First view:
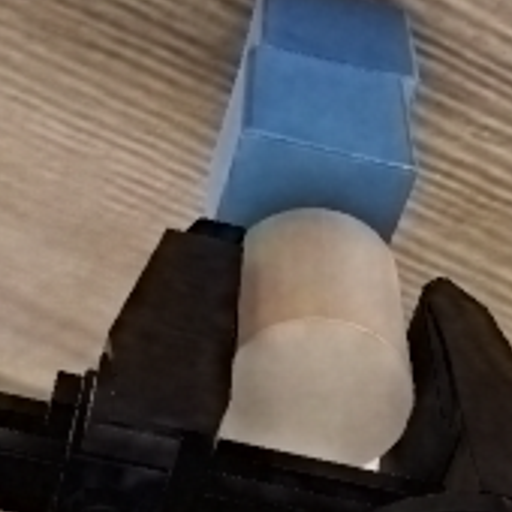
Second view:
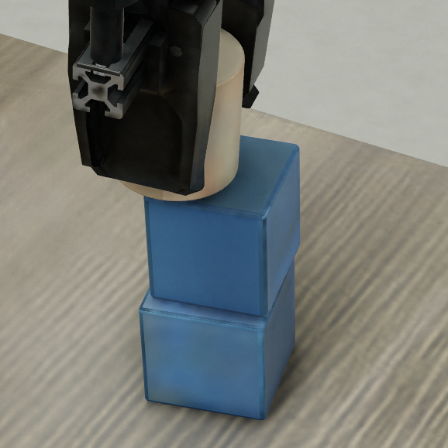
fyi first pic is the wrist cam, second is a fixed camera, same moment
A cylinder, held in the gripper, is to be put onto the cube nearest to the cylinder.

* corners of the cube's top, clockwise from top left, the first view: (242, 127), (422, 171), (367, 306), (197, 268)
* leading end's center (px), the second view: (174, 163)
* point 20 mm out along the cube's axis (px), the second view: (220, 95)
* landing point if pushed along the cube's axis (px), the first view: (309, 274)
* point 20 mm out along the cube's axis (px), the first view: (309, 302)
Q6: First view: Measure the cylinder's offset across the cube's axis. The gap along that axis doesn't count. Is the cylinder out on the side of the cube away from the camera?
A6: Yes
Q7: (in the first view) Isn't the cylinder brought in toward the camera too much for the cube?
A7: No
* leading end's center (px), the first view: (310, 281)
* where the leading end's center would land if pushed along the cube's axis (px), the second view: (174, 170)
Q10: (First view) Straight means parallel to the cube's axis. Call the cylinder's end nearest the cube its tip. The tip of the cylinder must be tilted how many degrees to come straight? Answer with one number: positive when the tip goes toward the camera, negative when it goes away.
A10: +4.2°
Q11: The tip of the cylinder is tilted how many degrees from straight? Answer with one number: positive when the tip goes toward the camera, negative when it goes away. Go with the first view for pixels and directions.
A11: -4.2°
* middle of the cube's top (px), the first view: (307, 221)
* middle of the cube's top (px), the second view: (222, 169)
